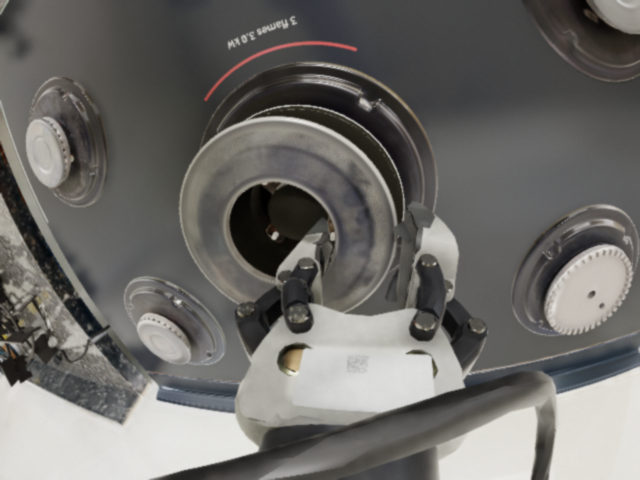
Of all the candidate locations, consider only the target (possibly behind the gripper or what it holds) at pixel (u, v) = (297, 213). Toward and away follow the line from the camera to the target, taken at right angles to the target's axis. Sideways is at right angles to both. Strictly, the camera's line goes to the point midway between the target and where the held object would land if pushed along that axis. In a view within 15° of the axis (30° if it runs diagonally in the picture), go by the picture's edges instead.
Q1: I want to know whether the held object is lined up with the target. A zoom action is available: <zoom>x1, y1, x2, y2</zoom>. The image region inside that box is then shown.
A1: <zoom>210, 50, 500, 340</zoom>
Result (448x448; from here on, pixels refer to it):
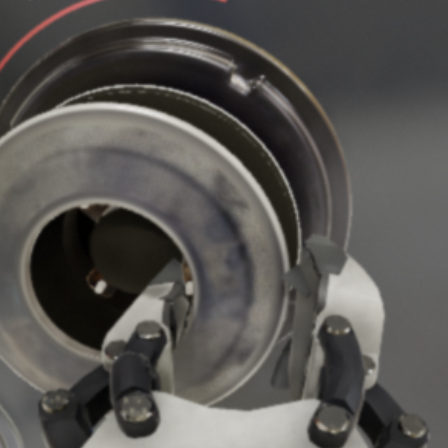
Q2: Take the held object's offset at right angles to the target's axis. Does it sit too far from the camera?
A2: Yes.
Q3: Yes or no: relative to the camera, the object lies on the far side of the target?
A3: Yes
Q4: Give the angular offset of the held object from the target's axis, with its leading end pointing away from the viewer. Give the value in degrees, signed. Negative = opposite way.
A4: +3
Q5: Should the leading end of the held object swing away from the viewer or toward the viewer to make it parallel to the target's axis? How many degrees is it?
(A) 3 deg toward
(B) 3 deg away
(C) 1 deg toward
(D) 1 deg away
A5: A
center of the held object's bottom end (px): (108, 282)
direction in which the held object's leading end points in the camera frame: [0.16, -0.47, 0.87]
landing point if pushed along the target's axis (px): (122, 259)
